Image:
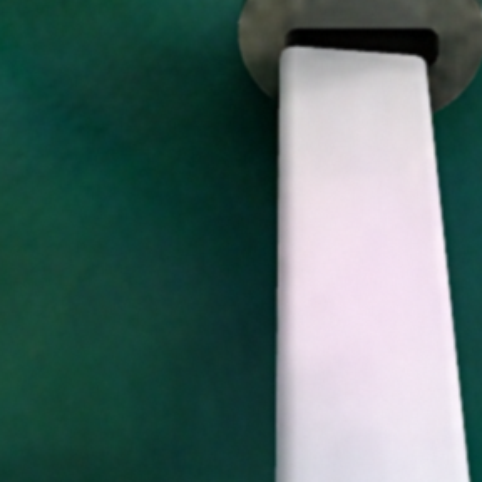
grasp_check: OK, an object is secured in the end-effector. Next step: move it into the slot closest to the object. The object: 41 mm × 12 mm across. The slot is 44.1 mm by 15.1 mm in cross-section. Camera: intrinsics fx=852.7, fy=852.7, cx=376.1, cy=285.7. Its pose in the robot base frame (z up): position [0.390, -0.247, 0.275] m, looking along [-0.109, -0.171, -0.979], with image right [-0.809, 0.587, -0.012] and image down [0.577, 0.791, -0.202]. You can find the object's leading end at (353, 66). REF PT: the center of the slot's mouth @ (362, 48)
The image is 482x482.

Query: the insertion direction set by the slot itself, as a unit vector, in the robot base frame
[-0.56, -0.76, -0.33]

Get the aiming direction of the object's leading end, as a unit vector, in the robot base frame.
[-0.52, -0.80, -0.31]

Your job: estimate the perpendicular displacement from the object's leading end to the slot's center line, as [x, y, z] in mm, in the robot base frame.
[-1.8, 1.5, -0.4]

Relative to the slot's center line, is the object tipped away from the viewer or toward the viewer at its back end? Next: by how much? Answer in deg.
away, 1.2°

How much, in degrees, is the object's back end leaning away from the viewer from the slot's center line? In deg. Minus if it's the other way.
1.2

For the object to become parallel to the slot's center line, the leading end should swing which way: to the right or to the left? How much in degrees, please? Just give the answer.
right, 3.2°

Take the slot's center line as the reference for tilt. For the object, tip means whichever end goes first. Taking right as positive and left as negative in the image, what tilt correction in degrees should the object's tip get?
3.2°

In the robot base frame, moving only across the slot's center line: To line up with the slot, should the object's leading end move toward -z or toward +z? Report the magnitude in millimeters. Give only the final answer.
-z, 0.4 mm

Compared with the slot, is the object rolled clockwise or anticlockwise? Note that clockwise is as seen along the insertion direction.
clockwise

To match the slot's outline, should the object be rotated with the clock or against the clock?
against
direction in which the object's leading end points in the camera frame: [-0.05, -0.87, 0.49]
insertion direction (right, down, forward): [0.01, -0.86, 0.51]
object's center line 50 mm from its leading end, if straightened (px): (349, 211)
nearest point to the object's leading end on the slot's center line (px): (361, 67)
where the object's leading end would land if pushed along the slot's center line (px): (353, 47)
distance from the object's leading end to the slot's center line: 2.4 mm
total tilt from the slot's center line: 3.4°
